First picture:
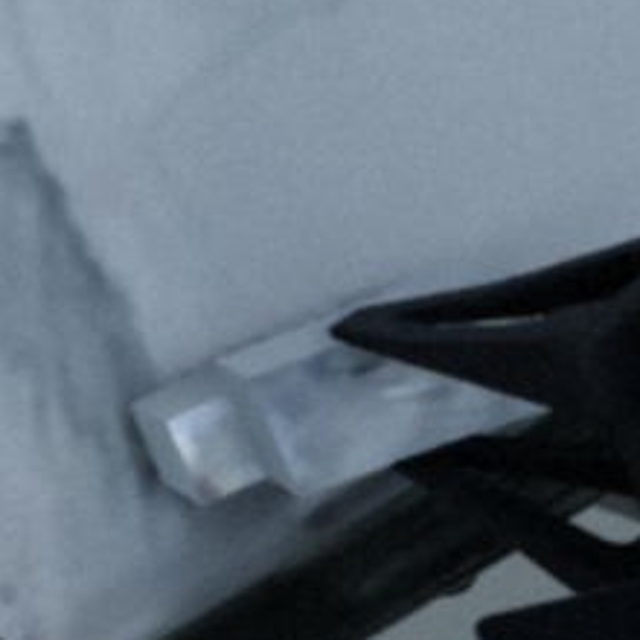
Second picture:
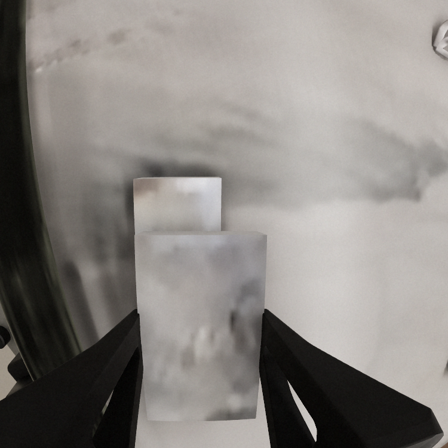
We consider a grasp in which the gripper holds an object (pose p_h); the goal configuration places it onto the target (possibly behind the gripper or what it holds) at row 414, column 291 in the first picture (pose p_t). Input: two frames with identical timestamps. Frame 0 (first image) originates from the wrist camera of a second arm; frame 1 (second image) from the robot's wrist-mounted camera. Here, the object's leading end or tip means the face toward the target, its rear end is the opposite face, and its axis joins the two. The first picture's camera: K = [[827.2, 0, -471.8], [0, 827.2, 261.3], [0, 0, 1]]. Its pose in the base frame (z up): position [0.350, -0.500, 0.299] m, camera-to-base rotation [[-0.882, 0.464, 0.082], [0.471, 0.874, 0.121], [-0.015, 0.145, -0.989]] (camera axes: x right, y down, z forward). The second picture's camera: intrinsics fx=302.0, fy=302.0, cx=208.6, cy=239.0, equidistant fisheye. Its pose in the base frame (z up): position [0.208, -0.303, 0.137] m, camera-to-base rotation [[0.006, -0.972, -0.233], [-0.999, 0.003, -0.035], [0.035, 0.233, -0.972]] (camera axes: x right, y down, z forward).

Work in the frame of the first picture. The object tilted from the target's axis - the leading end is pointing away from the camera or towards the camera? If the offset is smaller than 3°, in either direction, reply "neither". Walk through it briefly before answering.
If it were straight, the object would be seen about 46° from end-on
It's seen about 41° from end-on
Its rear end leans 46 - 41 = 5° towards the camera, so its leading end points away from the camera
Answer: Away
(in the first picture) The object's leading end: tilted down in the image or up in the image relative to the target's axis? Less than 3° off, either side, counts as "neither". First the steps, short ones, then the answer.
Leading end at [358, 372]
10 mm back along its center line: [385, 382]
If it were straight, that would be at [389, 380]
The difference has a component of 2.8 px down in the image
At about 3.18 px/mm, that's 2.8 / 3.18 = 0.9 mm
Its rear end leans asin(0.9 / 10) = 5° that way, so its leading end points up in the image
Answer: Up
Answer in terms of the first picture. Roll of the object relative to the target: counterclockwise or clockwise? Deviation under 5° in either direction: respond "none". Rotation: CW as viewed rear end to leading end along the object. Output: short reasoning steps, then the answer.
Across its leading end, its midline runs from [237, 418] to [487, 323]
Matched to the target, that would run from [237, 418] to [487, 322]
So it's rolled about 0°
Answer: none
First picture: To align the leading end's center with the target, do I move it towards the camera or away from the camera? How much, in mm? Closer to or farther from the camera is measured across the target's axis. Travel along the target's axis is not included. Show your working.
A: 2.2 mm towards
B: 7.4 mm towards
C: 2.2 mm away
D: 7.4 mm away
The first picture: leading end at [358, 372], target at [291, 414]
The second picture: leading end at [200, 323], target at [178, 272]
Let g be the gap along the axis, d the offset away from the first picture's camera, and s the offset downward in the first picture
s ≈ -20.6 mm
In the first picture it looks 10.1 mm out along the axis: 0.7 g + 0.71 d + 0.03 s = 10.1
In the second picture it looks 12.7 mm across the axis (right is positive): -0.57 d - 0.82 s = 12.7
Solving: g = 7.9 mm, d = 7.4 mm
Answer: B
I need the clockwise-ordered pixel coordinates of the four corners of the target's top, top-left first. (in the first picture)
[165, 421], [382, 318], [418, 407], [203, 507]
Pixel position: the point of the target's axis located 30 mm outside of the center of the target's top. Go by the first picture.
[377, 445]
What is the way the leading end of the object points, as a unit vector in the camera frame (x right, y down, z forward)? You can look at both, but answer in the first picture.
[0.13, -0.20, 0.97]
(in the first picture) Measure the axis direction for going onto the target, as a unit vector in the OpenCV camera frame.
[0.02, -0.15, 0.99]
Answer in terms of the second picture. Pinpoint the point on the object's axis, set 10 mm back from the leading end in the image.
[200, 333]
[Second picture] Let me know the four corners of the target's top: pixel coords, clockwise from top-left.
[132, 178], [222, 177], [219, 350], [143, 350]
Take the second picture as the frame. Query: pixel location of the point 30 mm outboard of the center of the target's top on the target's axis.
[172, 304]
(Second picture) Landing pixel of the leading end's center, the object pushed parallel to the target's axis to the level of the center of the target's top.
[200, 315]
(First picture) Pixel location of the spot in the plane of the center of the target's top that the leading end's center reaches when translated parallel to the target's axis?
[337, 365]
